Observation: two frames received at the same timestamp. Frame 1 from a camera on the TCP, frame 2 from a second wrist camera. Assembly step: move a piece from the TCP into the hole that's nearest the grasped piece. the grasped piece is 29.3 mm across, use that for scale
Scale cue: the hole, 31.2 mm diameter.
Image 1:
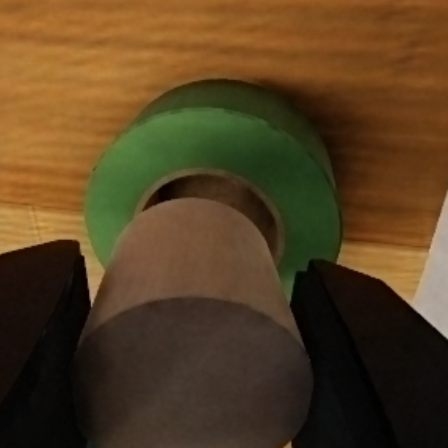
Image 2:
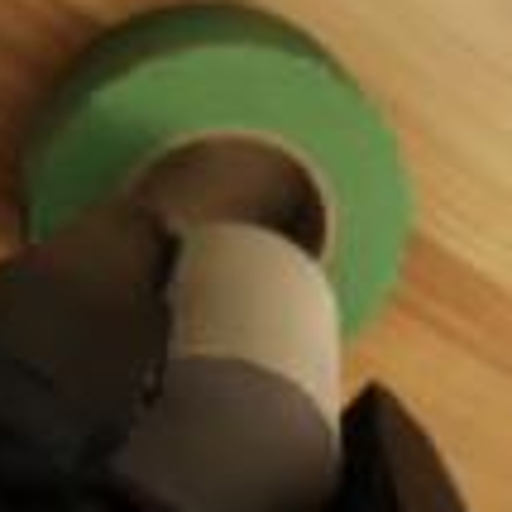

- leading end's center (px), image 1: (191, 273)
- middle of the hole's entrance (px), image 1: (207, 238)
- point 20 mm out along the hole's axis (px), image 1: (190, 297)
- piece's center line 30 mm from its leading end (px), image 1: (190, 399)
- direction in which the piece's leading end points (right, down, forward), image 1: [-0.01, -0.44, 0.90]
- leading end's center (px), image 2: (226, 320)
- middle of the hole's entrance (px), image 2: (221, 235)
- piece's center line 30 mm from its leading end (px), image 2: (207, 461)
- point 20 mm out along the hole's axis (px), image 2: (245, 303)
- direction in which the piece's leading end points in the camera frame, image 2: [0.08, -0.44, 0.90]
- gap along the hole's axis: 18 mm
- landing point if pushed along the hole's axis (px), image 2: (206, 257)
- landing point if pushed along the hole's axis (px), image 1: (206, 223)

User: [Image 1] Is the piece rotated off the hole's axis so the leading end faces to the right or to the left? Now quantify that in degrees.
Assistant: left, 8°

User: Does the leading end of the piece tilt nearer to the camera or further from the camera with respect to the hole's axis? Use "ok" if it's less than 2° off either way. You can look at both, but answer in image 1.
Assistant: further

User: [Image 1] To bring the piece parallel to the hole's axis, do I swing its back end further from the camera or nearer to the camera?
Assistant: further

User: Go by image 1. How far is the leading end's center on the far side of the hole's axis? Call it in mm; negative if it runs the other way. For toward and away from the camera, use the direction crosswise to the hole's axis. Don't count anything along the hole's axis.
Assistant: -4

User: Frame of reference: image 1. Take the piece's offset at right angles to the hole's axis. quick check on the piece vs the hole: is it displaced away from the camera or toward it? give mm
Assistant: toward the camera, 4 mm
